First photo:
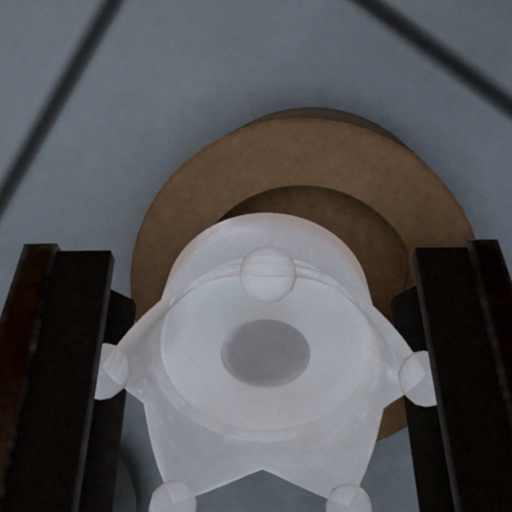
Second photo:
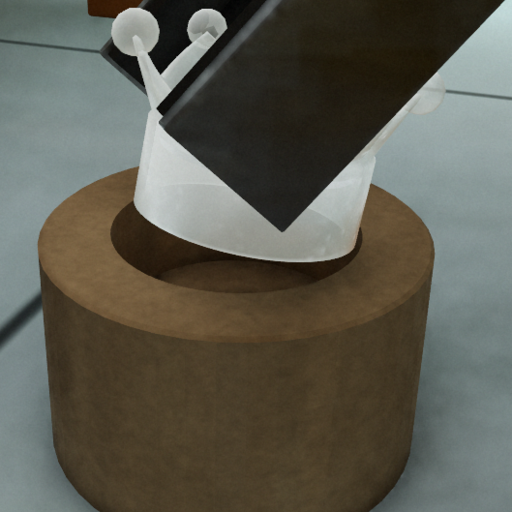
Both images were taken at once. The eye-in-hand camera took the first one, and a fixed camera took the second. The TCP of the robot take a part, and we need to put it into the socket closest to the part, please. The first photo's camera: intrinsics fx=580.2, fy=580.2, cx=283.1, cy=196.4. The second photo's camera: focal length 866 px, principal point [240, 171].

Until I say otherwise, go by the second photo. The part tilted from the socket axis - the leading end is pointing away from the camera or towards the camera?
towards
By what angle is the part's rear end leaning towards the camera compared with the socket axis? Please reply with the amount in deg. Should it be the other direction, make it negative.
-8
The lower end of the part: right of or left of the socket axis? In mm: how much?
right, 1.4 mm
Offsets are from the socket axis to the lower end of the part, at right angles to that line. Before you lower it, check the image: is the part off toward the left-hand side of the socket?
No
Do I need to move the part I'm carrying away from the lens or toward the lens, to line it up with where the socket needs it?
I need to move it away from the lens.
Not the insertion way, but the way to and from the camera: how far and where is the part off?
6.3 mm too close to the camera
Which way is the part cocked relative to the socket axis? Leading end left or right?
left
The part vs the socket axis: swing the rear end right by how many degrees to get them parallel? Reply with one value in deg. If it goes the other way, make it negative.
-10
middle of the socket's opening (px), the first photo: [302, 297]
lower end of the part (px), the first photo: [267, 303]
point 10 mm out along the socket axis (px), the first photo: [299, 317]
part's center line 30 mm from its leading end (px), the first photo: [263, 422]
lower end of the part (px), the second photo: [244, 218]
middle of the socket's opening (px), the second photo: [236, 227]
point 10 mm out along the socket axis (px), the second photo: [237, 177]
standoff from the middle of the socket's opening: 5.0 mm
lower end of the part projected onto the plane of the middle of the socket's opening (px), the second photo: [244, 244]
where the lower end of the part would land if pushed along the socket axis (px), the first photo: [270, 294]
